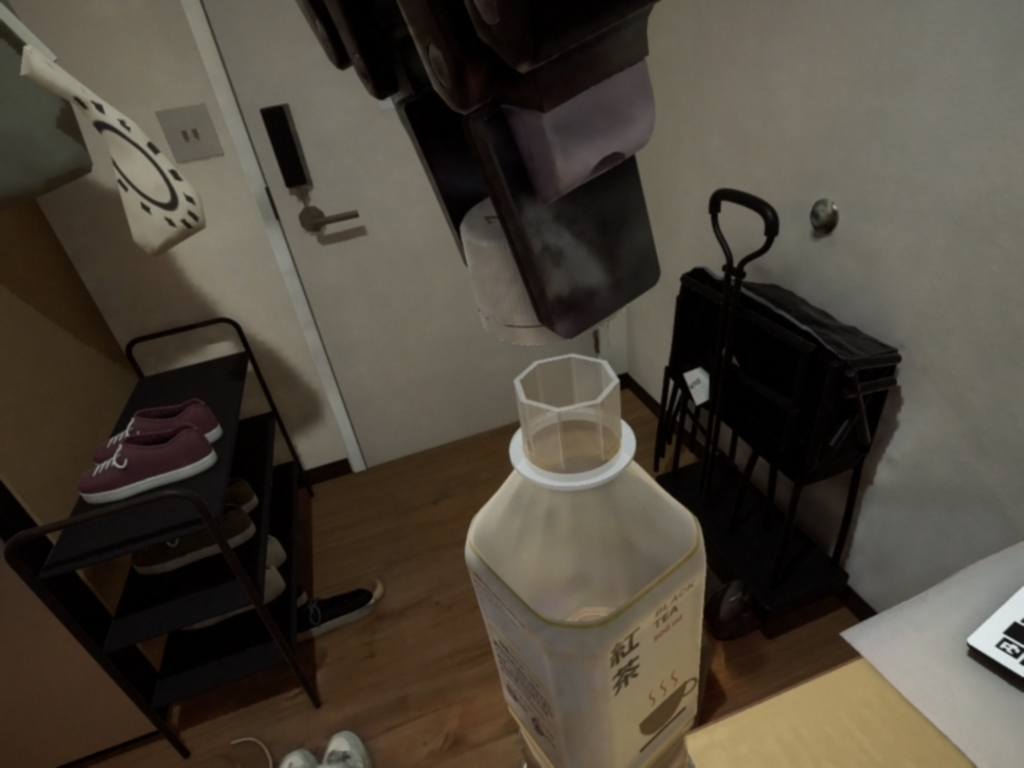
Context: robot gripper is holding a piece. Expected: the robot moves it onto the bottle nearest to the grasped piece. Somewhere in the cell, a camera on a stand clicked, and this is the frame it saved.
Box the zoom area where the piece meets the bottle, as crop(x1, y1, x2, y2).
crop(440, 240, 730, 530)
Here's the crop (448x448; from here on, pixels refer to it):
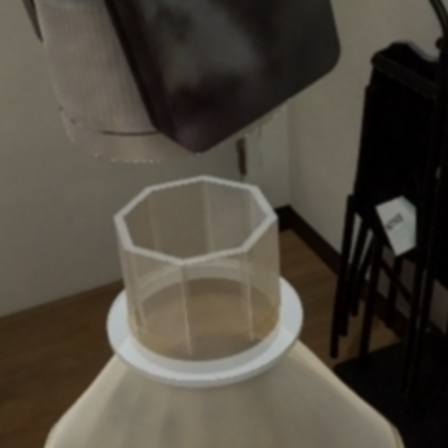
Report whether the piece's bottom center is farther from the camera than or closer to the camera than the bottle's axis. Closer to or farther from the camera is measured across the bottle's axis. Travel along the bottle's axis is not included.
Closer
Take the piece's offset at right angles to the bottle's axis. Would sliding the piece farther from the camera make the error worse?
No
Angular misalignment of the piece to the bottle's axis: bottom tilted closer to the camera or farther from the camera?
Farther
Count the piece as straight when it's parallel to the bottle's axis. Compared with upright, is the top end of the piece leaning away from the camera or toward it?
toward
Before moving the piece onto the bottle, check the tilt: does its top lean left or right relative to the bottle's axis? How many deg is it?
6 degrees left
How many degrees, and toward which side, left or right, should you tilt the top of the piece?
6 degrees, right
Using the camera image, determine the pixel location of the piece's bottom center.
(178, 96)
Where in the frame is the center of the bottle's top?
(193, 216)
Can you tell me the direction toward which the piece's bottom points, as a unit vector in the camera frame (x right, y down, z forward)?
[0.23, 0.78, 0.57]
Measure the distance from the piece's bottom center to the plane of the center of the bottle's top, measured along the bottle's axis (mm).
25.1
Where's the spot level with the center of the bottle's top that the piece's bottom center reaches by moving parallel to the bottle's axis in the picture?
(194, 251)
